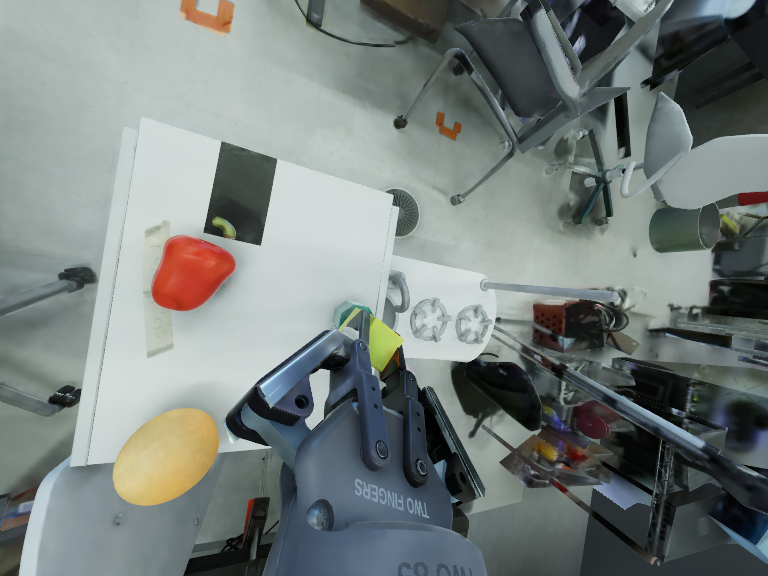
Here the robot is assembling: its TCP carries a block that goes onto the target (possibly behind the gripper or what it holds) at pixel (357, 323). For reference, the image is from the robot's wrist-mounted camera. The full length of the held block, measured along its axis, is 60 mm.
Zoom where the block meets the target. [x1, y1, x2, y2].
[320, 280, 420, 380]
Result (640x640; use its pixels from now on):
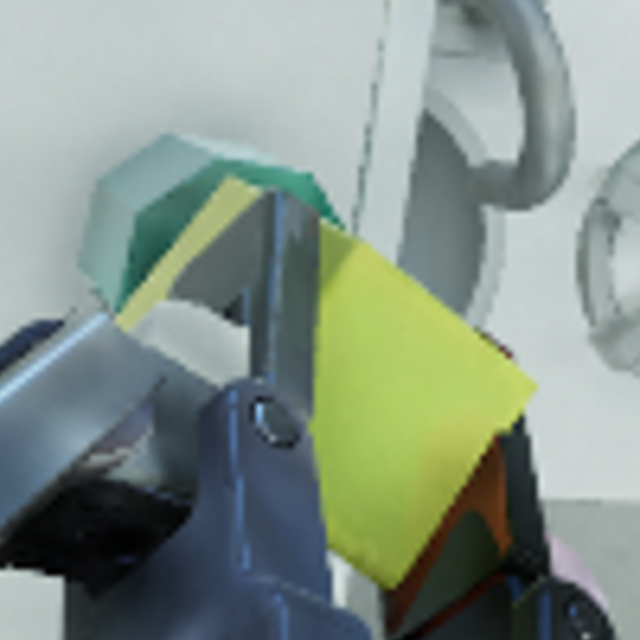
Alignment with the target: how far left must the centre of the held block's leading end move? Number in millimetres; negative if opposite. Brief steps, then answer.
Leading end at (241,311), target at (242,280)
Gap along the axis ≈ 9.3 mm
Pushed straight on, it lands at (225,298)
Its miss has a component of 16.9 px left
Scale that way ≈ 6.26 px/mm
Offset = 16.9 / 6.26 = 2.7 mm
=> -2.7
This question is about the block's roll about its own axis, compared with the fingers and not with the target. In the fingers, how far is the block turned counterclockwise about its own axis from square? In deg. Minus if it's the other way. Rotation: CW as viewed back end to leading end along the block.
-5
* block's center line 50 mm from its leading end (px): (349,397)
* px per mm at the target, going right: 6.2
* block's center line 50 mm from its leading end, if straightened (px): (348,398)
